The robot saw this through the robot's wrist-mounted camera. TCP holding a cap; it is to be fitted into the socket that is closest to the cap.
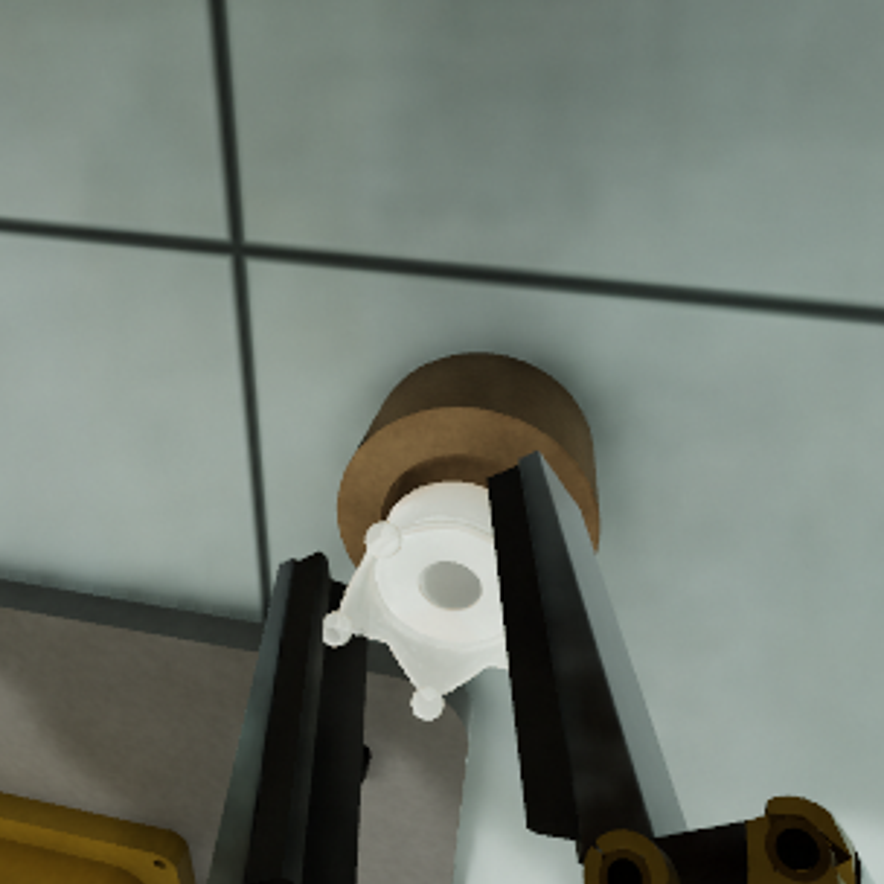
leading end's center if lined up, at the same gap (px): (456, 559)
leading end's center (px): (458, 549)
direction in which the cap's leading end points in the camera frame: [0.21, -0.48, 0.85]
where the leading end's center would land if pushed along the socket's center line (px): (465, 519)
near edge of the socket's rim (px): (479, 456)
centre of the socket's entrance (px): (463, 529)
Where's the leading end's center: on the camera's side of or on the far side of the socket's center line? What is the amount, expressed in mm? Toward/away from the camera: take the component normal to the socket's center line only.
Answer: 3.4 mm to the camera's side
